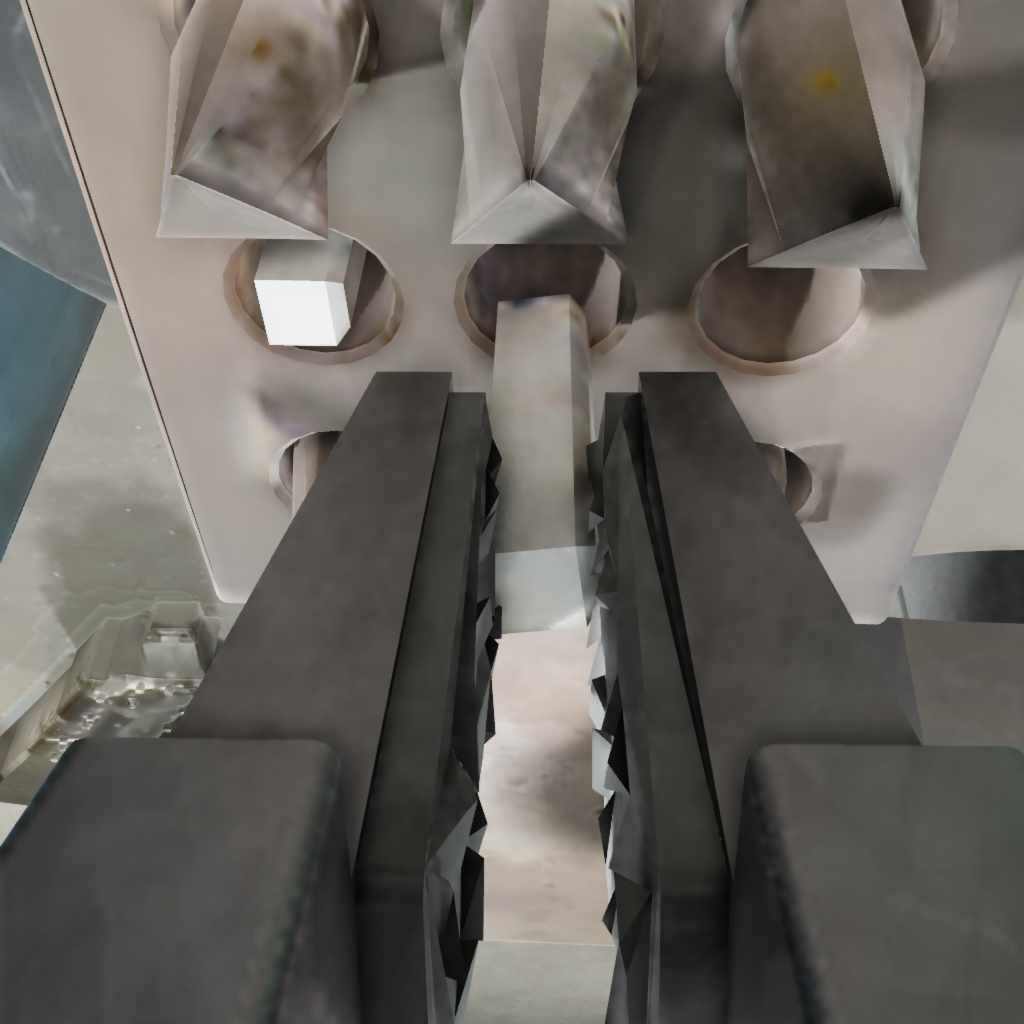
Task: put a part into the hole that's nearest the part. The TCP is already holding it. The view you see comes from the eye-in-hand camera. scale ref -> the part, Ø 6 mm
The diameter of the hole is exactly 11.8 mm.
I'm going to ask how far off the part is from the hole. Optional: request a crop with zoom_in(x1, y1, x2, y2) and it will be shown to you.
zoom_in(220, 120, 800, 700)
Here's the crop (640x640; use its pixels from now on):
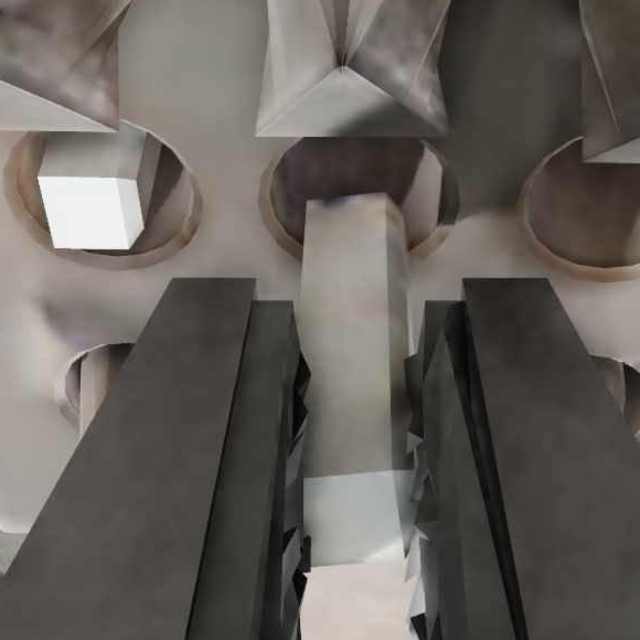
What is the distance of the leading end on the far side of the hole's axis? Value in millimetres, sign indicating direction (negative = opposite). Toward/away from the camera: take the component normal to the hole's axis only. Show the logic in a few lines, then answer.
Leading end at [359, 236], hole at [358, 203]
Gap along the axis ≈ 2.6 mm
Pushed straight in, it lands at [360, 209]
Its miss has a component of 6.2 px further from the camera
Scale that way ≈ 11.81 px/mm
Offset = 6.2 / 11.81 = 0.5 mm
Answer: 0.5
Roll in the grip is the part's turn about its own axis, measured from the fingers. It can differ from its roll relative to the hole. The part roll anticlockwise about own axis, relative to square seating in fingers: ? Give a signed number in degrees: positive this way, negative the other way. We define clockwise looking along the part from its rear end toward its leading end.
7
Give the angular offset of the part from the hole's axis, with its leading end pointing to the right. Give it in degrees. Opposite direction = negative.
-1
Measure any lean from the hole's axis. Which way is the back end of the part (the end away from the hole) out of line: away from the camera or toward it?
Toward it
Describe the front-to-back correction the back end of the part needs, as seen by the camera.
Leaning away from the camera
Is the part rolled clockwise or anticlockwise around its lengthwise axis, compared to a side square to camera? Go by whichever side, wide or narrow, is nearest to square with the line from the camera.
anticlockwise
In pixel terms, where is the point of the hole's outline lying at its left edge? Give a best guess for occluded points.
[267, 198]
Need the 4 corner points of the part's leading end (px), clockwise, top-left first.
[306, 200], [400, 189], [410, 270], [320, 279]
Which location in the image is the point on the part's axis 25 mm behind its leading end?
[358, 496]
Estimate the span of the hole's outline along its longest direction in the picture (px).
181 px
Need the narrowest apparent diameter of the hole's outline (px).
141 px
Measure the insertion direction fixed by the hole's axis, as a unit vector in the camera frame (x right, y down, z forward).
[0.05, -0.76, 0.65]
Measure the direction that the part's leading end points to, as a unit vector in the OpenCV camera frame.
[0.02, -0.64, 0.77]
